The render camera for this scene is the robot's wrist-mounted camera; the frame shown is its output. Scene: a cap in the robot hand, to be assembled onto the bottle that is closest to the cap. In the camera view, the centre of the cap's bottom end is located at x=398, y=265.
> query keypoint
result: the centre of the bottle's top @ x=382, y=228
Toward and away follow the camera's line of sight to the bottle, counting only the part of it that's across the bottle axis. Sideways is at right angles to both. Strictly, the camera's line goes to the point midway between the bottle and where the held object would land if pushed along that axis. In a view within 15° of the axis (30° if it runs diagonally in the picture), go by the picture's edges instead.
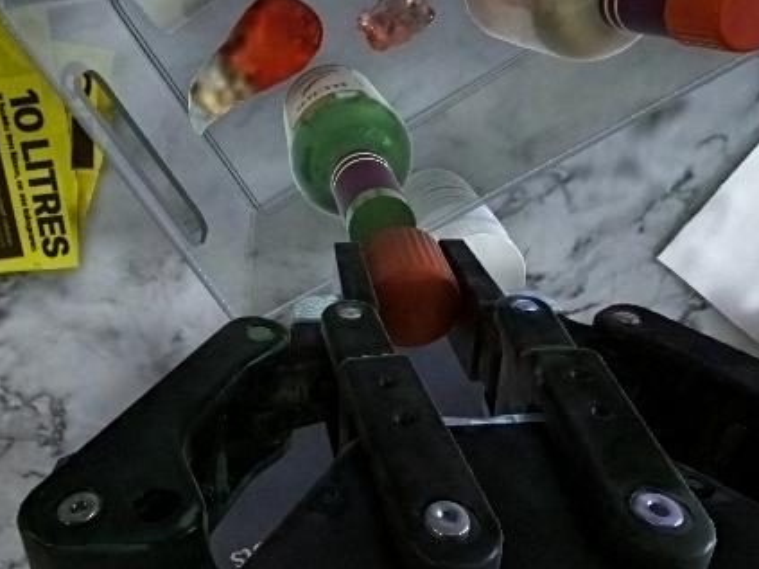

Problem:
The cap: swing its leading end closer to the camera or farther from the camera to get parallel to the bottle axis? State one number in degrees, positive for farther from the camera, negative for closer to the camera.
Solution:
+3
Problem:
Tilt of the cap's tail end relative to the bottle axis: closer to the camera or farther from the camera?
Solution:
Farther
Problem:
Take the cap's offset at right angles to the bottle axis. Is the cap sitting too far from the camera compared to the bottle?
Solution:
Yes
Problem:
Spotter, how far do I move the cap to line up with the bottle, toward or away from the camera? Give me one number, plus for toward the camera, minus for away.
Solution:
+2 mm
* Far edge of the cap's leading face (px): x=413, y=299
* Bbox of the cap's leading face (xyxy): [354, 226, 442, 303]
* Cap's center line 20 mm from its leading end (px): x=413, y=306
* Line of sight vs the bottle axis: 25°
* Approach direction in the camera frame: [-0.07, -0.42, 0.90]
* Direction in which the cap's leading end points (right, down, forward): [-0.06, -0.47, 0.88]
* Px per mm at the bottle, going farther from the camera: 3.0
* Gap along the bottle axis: 22 mm
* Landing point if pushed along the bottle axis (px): x=384, y=233
